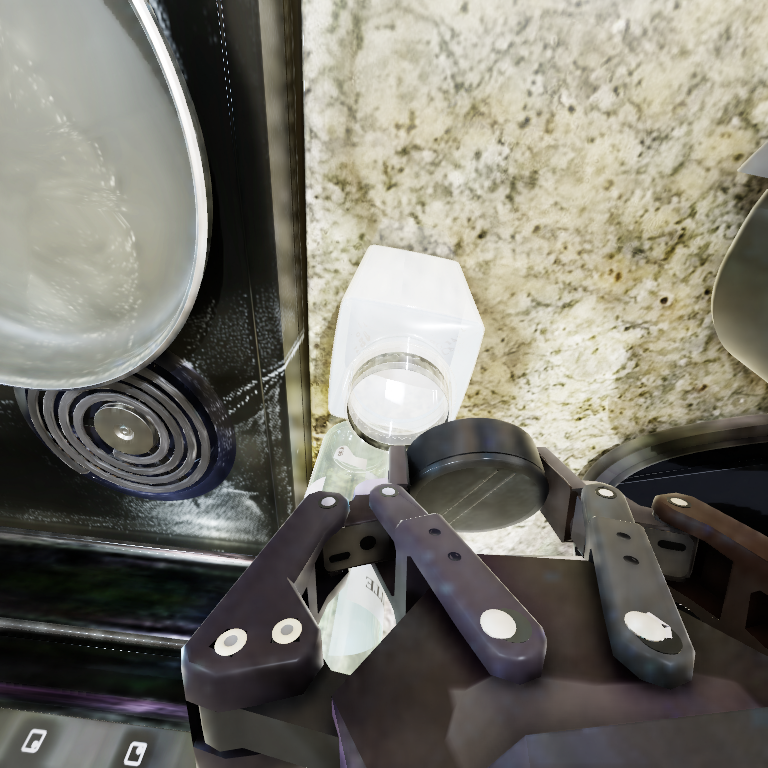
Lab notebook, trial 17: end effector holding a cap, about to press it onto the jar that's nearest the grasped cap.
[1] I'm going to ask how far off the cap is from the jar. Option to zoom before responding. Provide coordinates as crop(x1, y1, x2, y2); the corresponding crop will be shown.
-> crop(200, 210, 640, 650)
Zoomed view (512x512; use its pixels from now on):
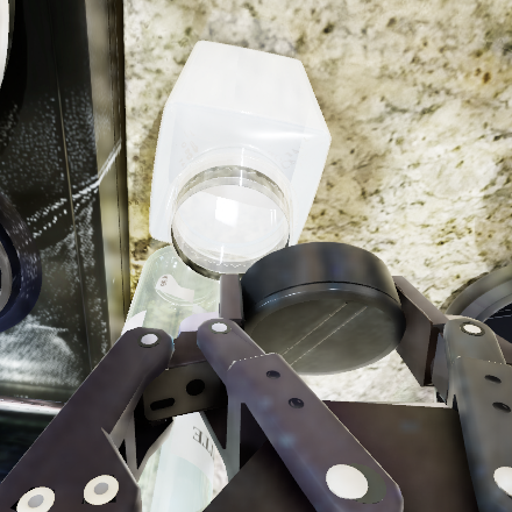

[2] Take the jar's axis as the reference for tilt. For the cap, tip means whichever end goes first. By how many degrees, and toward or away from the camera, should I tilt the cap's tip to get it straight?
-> 12 degrees, away from the camera.

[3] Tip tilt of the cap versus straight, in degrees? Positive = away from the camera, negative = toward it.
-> -12°

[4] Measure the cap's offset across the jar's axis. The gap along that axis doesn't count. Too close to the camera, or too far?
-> Too far.

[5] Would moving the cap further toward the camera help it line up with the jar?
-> Yes
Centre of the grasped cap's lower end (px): (312, 290)
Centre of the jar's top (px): (229, 236)
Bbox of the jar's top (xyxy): [167, 181, 293, 284]
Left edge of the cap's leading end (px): (237, 294)
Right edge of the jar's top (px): (294, 233)
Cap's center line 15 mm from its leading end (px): (319, 327)
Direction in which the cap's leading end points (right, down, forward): [0.02, -0.69, 0.73]
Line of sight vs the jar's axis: 36°
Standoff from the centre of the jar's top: 17 mm
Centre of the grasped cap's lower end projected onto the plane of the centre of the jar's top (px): (307, 261)
